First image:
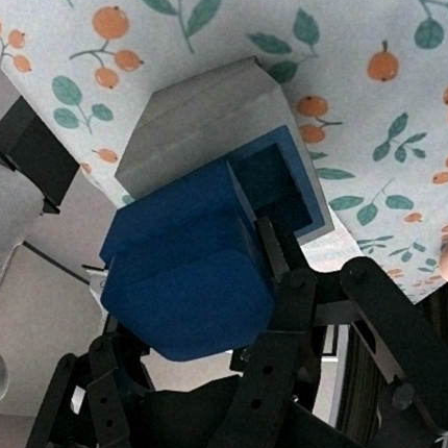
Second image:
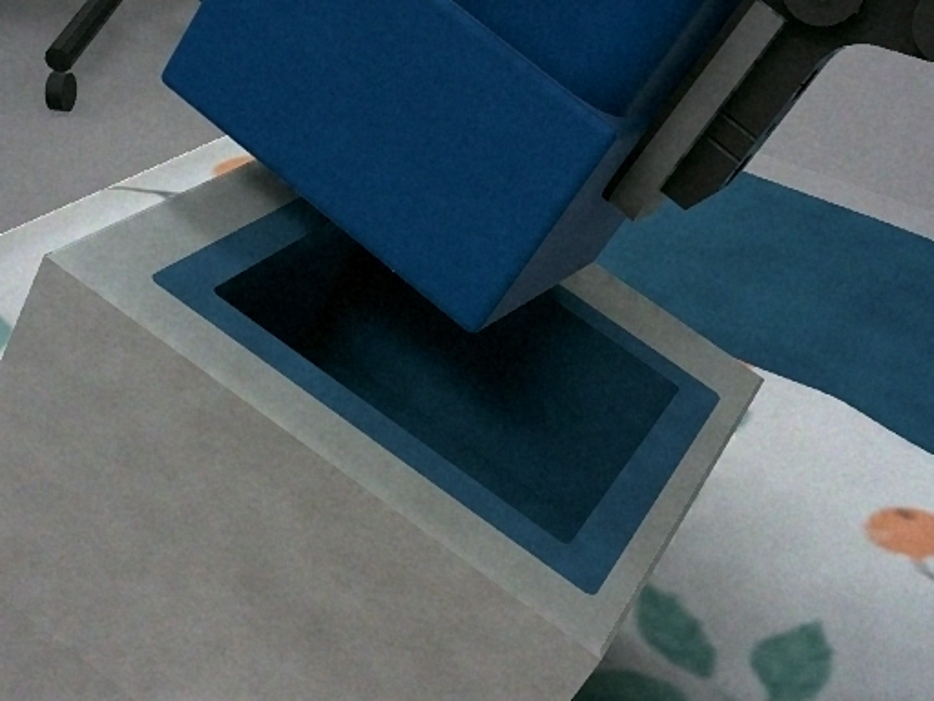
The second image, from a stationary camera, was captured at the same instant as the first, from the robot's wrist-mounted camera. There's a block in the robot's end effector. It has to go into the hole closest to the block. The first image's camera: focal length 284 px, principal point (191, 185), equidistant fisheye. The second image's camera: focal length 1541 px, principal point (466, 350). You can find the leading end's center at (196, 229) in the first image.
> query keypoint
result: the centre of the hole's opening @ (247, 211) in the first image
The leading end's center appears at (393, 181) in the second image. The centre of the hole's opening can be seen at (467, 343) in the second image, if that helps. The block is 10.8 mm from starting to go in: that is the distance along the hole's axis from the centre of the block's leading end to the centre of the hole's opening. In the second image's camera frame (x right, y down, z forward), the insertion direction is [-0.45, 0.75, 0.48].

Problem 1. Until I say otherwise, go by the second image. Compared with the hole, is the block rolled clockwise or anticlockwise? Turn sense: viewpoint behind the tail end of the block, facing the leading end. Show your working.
Across its leading end, its midline runs from (253, 68) to (538, 298)
Matched to the hole, that would run from (249, 69) to (541, 296)
So it's rolled about 3° clockwise
Answer: Clockwise

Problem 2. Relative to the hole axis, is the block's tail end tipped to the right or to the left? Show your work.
Leading end at (393, 181)
30 mm back along its center line: (490, 32)
If it were straight, that would be at (475, 28)
The difference has a component of 14.9 px to the right
At about 6.31 px/mm, that's 14.9 / 6.31 = 2.4 mm
Its tail end leans asin(2.4 / 30) = 5° that way, so its leading end points to the left
Answer: Right

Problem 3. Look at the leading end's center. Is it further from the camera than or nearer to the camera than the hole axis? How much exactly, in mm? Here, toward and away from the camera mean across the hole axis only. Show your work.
The second image: leading end at (393, 181), hole at (467, 343)
The first image: leading end at (196, 229), hole at (247, 211)
Let g be the gap along the axis, d the offset away from the second image's camera, and s the offset to the right in the second image
s ≈ -23.8 mm
In the second image it looks 16.9 mm out along the axis: 0.88 g + 0.47 d + 0.03 s = 16.9
In the first image it looks 3.3 mm out along the axis: 0.66 g - 0.68 d - 0.32 s = 3.3
Solving: g = 10.9 mm, d = 17.0 mm
Answer: 17.0 mm further

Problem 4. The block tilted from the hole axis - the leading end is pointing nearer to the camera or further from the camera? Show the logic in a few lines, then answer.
If it were straight, the block would be seen about 65° from end-on
It's seen about 71° from end-on
Its tail end leans 71 - 65 = 6° further from the camera, so its leading end points nearer to the camera
Answer: Nearer
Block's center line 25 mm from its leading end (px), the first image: (197, 261)
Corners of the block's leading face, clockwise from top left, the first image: (115, 209), (224, 155), (270, 246), (176, 283)
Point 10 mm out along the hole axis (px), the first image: (250, 222)
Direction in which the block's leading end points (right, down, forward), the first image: [0.00, -0.46, 0.89]
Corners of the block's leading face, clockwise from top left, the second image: (154, 79), (333, 59), (592, 265), (471, 338)
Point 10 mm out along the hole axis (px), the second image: (496, 296)
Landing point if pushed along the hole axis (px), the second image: (366, 231)
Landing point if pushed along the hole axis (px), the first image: (196, 216)
